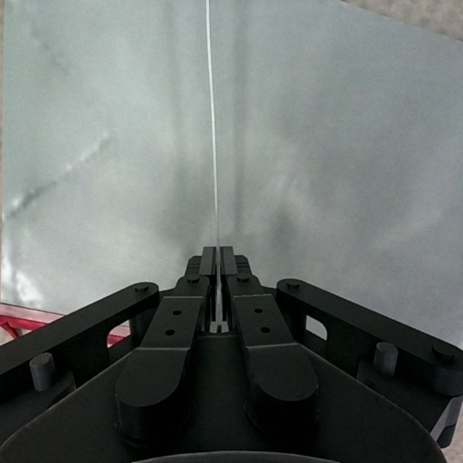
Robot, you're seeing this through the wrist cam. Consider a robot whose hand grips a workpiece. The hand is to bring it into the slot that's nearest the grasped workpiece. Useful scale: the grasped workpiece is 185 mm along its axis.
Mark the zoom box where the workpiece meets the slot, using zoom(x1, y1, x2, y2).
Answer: zoom(120, 200, 300, 380)
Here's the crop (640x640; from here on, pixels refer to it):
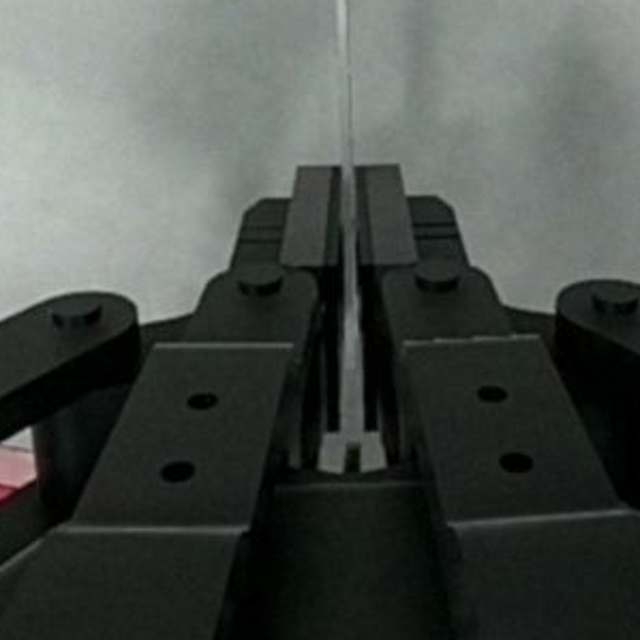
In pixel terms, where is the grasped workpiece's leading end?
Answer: (351, 363)
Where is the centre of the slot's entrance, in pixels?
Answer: (351, 475)
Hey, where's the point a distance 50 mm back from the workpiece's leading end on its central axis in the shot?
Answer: (342, 56)
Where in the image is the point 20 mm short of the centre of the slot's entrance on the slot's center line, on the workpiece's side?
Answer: (350, 366)
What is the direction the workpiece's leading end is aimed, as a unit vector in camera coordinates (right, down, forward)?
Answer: [0.01, 0.94, 0.33]
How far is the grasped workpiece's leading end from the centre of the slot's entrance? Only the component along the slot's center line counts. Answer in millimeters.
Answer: 18.9 mm
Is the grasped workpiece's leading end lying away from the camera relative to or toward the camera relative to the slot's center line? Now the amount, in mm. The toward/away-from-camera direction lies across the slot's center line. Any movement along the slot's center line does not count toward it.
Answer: away, 2.6 mm
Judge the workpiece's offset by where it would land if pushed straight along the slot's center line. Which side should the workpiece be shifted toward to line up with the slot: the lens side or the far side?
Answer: the lens side
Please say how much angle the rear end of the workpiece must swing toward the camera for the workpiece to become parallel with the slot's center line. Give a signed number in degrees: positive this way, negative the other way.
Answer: 0
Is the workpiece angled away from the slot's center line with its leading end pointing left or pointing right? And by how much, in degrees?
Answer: right, 1°
